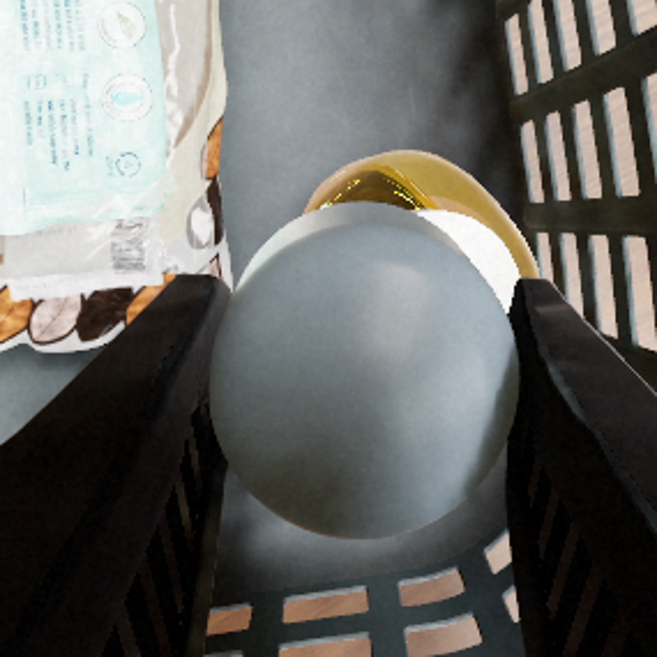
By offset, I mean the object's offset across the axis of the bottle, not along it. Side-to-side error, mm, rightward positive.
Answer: -12 mm
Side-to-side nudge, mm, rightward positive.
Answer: 12 mm
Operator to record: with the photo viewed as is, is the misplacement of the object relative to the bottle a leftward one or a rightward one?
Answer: Leftward
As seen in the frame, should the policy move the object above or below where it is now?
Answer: Above
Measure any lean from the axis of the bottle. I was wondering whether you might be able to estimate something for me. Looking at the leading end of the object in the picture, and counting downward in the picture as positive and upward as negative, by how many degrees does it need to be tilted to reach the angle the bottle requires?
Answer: +6°
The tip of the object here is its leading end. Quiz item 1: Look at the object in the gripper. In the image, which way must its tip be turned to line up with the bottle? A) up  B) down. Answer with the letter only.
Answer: B
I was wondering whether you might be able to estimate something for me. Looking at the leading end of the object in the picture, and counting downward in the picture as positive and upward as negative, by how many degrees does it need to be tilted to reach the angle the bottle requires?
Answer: +6°
